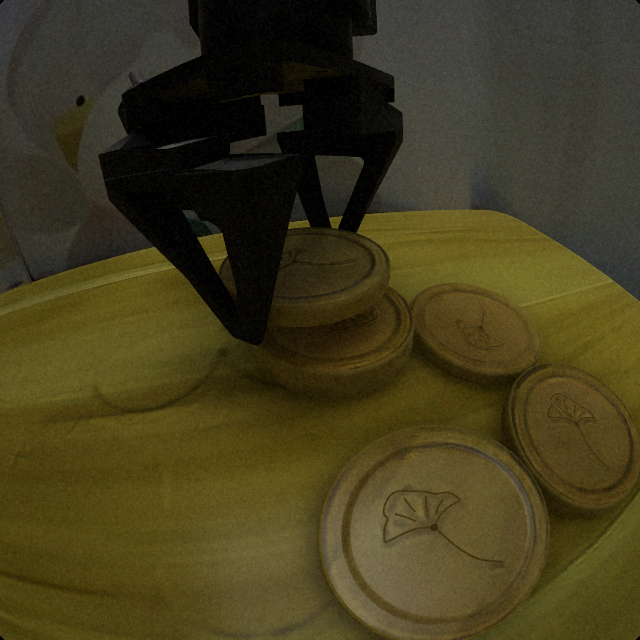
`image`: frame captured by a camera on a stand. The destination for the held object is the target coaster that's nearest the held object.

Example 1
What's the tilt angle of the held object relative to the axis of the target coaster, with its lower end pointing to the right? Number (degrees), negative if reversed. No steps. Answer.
1

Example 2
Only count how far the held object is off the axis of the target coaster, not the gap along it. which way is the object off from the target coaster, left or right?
left

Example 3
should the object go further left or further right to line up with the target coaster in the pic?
further right

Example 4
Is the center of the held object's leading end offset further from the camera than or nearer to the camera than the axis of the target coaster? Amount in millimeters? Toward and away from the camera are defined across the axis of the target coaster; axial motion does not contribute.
9.4 mm further

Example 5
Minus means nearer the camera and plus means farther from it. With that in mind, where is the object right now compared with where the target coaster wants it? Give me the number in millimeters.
+9.4 mm

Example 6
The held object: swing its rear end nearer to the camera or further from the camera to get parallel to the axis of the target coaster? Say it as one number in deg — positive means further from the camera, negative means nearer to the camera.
0

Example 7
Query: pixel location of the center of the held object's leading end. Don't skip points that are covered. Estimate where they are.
[304, 274]

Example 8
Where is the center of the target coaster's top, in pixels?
[331, 310]

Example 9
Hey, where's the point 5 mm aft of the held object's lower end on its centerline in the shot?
[304, 265]

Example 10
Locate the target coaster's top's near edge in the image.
[337, 373]

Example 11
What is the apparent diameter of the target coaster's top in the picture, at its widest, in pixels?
166

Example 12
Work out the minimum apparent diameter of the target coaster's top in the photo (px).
102

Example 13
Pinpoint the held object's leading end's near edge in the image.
[302, 328]

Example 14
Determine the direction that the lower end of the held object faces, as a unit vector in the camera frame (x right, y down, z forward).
[0.04, 0.78, 0.62]

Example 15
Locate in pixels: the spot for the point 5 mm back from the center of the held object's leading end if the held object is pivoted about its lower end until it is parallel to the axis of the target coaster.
[304, 265]

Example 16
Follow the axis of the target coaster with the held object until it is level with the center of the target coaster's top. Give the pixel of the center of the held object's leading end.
[306, 300]
